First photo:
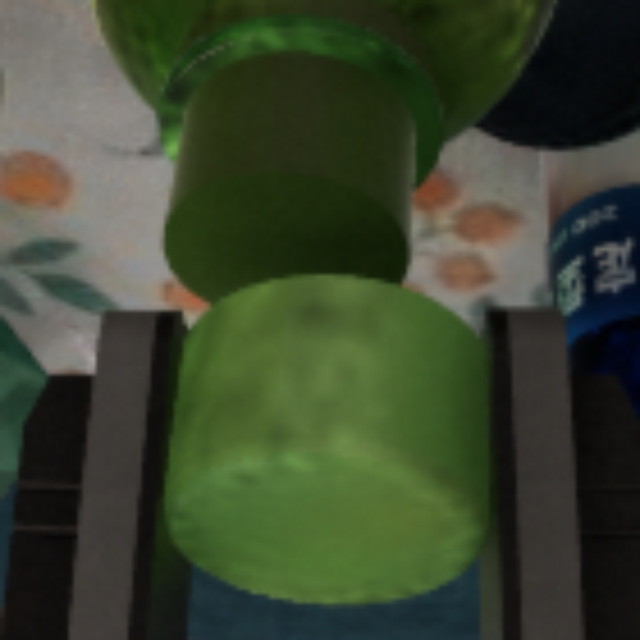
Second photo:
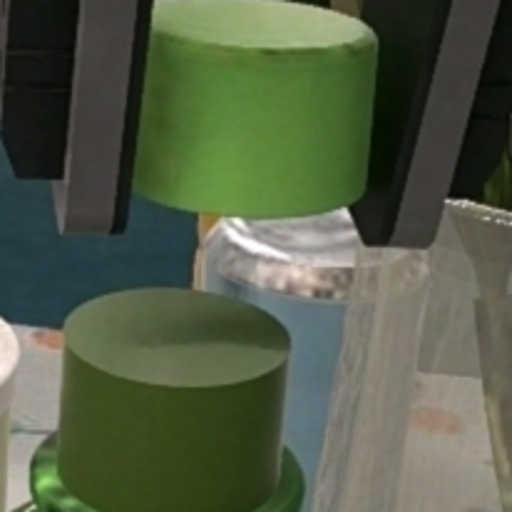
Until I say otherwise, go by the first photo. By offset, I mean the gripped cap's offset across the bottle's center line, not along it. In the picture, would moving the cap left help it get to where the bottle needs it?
Yes
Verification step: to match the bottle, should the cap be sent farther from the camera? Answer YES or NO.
YES
